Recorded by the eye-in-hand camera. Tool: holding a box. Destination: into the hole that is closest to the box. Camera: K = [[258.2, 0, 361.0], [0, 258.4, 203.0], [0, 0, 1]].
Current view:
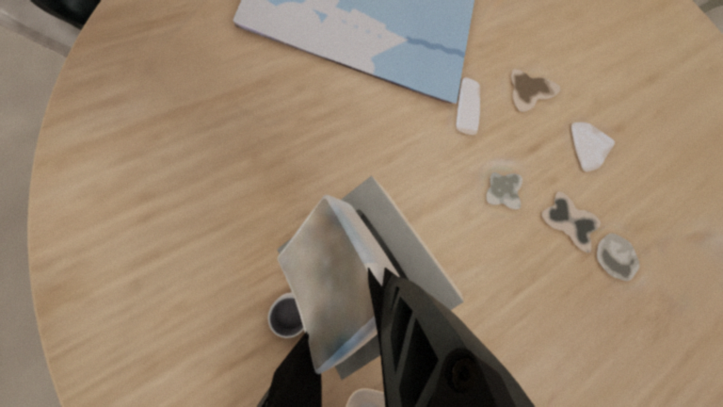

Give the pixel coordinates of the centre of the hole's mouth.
(354, 273)

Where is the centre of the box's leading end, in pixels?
(347, 276)

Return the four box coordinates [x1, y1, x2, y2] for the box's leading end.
[297, 201, 418, 361]

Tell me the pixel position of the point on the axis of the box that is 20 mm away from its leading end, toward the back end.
(321, 277)

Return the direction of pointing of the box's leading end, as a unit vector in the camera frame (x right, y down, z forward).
[0.57, 0.21, 0.80]

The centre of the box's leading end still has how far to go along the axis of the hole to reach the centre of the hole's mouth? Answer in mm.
23.5 mm

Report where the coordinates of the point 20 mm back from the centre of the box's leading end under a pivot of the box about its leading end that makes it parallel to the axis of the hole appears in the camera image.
(331, 279)

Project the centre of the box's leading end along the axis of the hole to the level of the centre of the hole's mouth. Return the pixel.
(362, 273)

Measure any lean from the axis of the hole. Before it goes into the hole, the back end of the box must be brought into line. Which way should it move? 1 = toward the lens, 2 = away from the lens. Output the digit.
1

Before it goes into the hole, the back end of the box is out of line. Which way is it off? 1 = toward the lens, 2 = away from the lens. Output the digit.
2

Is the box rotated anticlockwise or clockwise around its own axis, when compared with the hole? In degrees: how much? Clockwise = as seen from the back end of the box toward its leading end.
Anticlockwise, 3°

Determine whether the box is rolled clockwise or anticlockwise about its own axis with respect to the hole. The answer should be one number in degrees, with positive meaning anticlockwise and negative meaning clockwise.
+3

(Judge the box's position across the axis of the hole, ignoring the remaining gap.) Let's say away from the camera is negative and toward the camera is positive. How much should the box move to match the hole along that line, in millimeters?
-4.9 mm

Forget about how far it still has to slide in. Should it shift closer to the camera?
No

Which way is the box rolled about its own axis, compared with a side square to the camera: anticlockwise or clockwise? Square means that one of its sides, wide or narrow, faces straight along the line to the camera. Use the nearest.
Anticlockwise

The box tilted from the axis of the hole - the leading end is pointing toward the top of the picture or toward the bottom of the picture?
Down

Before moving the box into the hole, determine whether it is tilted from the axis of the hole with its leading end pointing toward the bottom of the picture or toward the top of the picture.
Down
